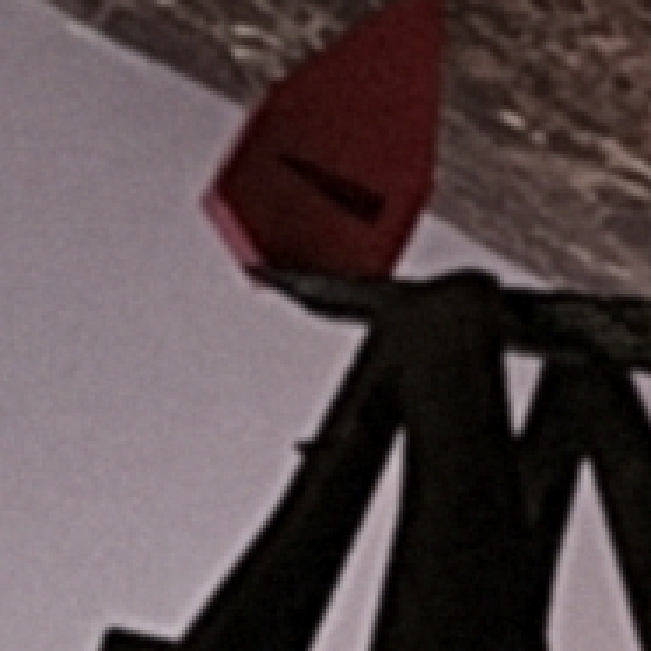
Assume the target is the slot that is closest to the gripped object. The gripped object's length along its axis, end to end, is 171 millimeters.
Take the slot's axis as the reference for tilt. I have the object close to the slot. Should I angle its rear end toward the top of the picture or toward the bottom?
Top
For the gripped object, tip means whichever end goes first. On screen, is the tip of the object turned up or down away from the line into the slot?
up
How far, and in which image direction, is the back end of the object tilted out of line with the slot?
9.5° to the right
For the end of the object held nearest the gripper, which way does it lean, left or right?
right
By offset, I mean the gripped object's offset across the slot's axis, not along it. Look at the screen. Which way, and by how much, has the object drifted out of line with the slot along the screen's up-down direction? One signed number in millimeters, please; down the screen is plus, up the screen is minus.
+25.1 mm
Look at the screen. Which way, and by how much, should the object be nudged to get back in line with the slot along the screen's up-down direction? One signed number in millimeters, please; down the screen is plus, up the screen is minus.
-25.1 mm
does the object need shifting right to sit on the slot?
yes
